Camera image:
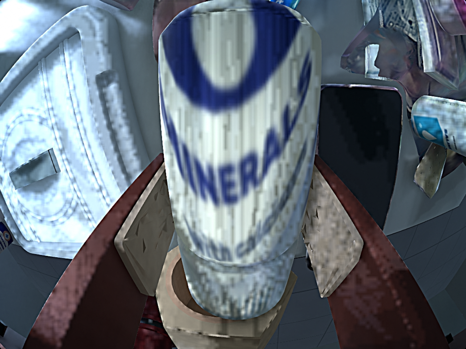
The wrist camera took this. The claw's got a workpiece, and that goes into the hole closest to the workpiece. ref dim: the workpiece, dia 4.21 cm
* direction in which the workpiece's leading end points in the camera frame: [0.00, 0.92, 0.39]
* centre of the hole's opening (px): (220, 274)

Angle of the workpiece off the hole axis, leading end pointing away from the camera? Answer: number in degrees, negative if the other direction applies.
0
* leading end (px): (236, 279)
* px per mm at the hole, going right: 2.2

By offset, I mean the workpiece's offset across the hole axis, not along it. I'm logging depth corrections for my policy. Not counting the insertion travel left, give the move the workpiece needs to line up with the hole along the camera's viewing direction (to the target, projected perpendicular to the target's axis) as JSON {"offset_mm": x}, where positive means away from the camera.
{"offset_mm": 3.6}

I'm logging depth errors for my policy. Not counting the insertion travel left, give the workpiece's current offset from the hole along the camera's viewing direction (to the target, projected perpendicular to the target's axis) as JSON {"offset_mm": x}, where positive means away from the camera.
{"offset_mm": -3.6}
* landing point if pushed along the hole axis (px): (236, 280)
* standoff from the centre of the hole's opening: 0.4 mm

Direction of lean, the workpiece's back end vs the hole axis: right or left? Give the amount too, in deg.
1 deg left

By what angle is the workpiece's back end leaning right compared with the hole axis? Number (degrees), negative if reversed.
-1
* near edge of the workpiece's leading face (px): (238, 321)
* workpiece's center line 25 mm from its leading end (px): (237, 238)
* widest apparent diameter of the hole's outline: 99 px
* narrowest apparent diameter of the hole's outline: 74 px
